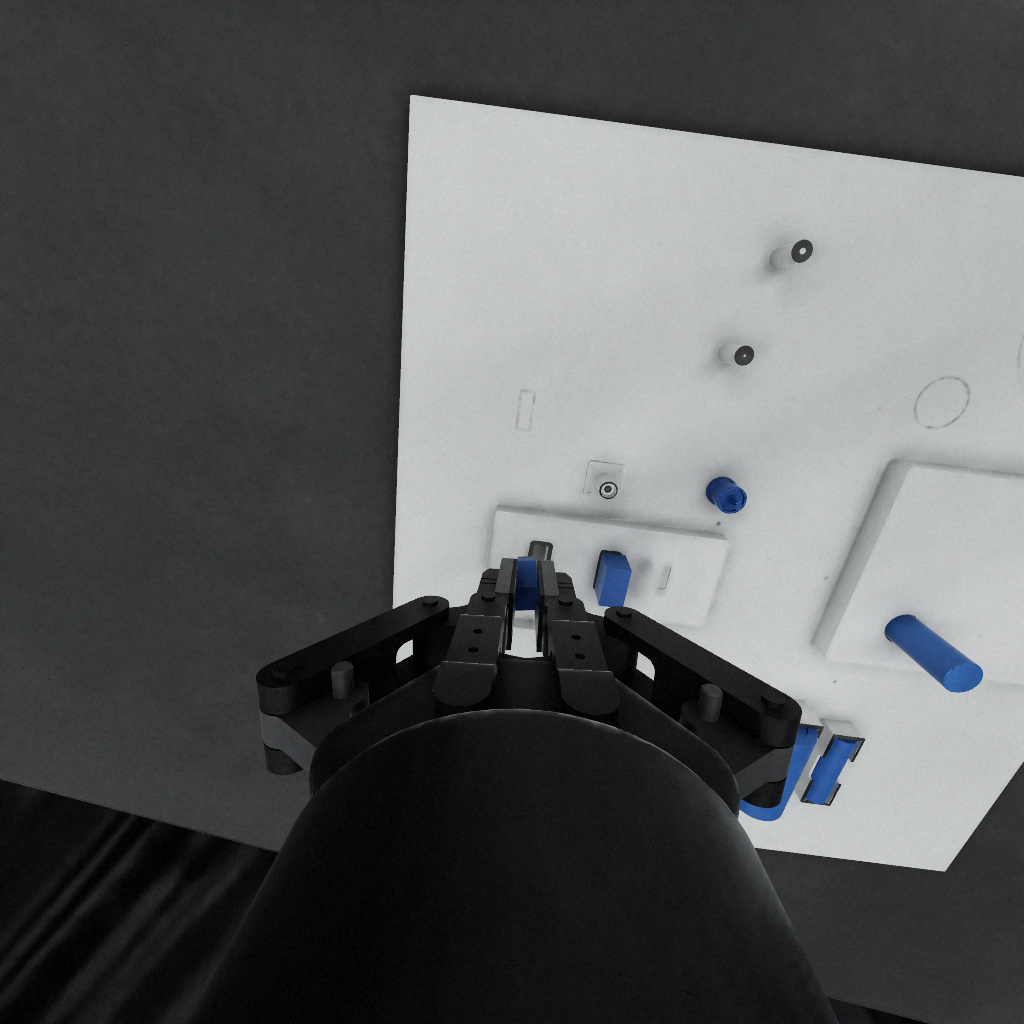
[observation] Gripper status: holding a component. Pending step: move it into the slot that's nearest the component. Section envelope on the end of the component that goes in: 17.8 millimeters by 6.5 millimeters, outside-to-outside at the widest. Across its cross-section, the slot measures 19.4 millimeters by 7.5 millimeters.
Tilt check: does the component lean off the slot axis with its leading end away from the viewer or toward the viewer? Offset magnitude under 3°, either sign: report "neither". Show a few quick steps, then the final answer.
If it were straight, the component would be seen about 29° from end-on
It's seen about 20° from end-on
Its back end leans 29 - 20 = 9° toward the viewer, so its leading end points away from the viewer
So: Away
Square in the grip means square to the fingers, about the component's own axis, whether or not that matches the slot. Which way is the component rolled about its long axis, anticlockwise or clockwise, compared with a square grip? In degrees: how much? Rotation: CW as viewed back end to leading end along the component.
Anticlockwise, 6°
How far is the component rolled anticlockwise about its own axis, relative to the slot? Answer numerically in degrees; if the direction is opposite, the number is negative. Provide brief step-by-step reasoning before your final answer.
Across its leading end, its midline runs from (518, 575) to (533, 574)
Matched to the slot, that would run from (519, 574) to (533, 576)
So it's rolled about 11° anticlockwise
So: 11
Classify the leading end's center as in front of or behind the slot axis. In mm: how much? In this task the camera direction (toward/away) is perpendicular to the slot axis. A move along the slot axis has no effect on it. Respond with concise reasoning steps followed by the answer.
Leading end at (526, 575), slot at (538, 562)
Gap along the axis ≈ 27.4 mm
Pushed straight in, it lands at (526, 548)
Its miss has a component of 13.9 px toward the viewer
Scale that way ≈ 1.78 px/mm
Offset = 13.9 / 1.78 = 7.8 mm
So: In front, 7.8 mm
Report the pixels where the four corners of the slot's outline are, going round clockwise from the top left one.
(533, 544), (548, 546), (543, 580), (528, 578)
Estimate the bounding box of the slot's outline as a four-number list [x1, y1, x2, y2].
[528, 544, 548, 580]
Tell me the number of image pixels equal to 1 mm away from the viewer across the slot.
1.8
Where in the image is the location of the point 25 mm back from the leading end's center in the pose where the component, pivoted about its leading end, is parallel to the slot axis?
(525, 606)
